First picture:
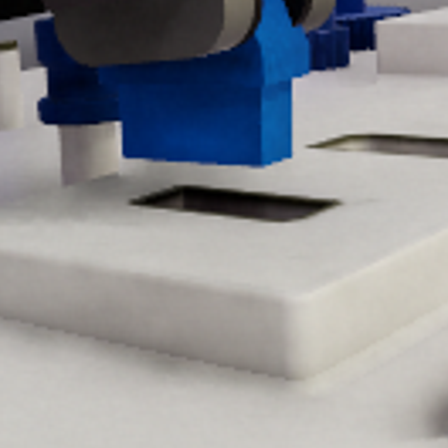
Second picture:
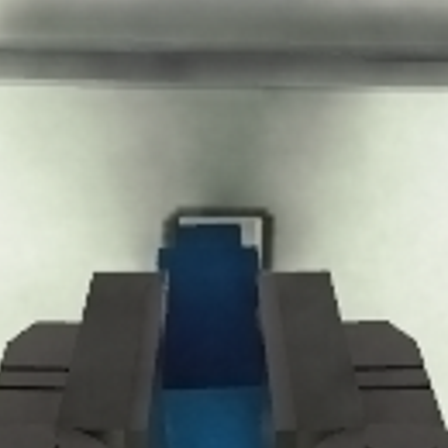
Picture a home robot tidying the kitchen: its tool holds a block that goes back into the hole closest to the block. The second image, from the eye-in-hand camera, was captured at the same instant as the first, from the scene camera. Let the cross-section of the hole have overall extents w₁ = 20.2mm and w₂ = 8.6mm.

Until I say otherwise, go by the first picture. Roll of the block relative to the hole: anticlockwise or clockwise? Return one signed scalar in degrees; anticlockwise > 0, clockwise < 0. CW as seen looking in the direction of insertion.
6

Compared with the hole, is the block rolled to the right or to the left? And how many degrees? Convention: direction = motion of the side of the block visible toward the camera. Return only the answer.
6° right

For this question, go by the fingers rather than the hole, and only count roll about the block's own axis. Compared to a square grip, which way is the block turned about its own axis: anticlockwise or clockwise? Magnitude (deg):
4° anticlockwise

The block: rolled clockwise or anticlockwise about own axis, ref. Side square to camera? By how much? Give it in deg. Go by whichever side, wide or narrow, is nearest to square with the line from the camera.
32° clockwise

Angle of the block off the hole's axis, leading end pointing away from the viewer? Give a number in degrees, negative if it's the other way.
0

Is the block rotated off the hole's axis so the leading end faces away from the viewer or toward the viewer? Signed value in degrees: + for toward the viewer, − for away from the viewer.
0

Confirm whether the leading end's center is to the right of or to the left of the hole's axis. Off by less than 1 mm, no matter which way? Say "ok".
Left

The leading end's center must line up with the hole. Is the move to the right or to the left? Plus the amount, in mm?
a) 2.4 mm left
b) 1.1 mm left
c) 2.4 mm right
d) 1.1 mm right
c

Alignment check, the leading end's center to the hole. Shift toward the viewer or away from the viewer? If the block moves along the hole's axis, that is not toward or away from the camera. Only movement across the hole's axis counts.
Toward

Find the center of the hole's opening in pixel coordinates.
(231, 202)

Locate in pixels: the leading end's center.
(206, 157)

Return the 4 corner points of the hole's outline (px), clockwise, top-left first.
(134, 202), (182, 187), (333, 202), (288, 220)

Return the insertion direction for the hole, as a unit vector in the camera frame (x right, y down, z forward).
[0.07, 0.98, 0.17]

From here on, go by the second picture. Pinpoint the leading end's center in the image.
(214, 304)

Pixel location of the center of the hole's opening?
(218, 307)

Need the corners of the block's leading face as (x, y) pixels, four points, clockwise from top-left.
(174, 225), (240, 219), (252, 379), (190, 384)

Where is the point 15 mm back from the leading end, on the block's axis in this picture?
(216, 375)

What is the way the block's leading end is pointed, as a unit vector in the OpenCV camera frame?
[0.01, -0.28, 0.96]

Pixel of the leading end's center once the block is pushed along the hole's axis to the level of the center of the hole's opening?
(214, 283)

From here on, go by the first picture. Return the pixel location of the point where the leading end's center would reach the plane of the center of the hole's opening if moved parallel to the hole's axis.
(209, 201)

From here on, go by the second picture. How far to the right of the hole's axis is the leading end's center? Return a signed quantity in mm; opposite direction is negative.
-0.3

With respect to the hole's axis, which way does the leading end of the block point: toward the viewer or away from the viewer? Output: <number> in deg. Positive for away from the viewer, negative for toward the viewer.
0
